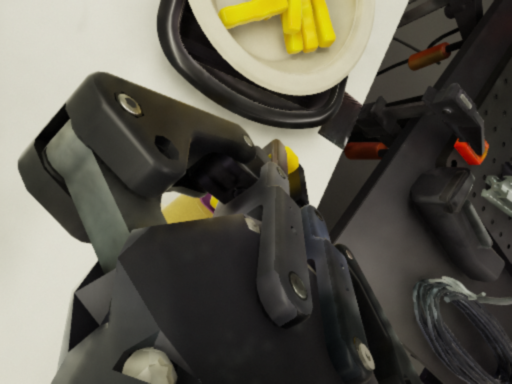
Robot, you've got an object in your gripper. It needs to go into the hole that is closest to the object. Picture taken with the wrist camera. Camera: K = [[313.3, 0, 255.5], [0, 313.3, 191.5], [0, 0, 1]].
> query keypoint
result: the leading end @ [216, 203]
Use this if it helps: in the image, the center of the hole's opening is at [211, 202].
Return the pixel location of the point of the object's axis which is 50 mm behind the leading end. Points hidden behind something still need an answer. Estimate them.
[288, 160]
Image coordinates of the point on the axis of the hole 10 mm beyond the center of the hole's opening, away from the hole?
[224, 193]
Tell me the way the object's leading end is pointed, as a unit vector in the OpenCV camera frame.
[-0.75, 0.44, 0.50]
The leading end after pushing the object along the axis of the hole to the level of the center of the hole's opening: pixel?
[210, 208]
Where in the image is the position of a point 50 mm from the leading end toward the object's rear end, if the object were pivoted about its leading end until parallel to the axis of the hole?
[288, 150]
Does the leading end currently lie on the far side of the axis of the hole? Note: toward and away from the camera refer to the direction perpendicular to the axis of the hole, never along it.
No
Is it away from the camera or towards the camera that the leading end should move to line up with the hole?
Away
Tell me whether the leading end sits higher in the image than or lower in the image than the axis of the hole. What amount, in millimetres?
Lower, 2 mm
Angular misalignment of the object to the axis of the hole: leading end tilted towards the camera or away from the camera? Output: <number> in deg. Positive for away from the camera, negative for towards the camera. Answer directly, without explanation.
+12
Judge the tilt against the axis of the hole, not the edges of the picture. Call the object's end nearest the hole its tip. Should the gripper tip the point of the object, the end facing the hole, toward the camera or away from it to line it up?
Toward the camera
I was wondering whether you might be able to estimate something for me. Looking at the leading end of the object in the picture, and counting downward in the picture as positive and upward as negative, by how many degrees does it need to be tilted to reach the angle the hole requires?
+4°
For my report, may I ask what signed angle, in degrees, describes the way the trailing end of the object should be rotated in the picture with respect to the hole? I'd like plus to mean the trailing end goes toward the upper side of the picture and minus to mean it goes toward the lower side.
+4°
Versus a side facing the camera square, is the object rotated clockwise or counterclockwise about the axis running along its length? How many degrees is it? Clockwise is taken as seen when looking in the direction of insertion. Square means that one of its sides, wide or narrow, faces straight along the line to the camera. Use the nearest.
Counterclockwise, 28°
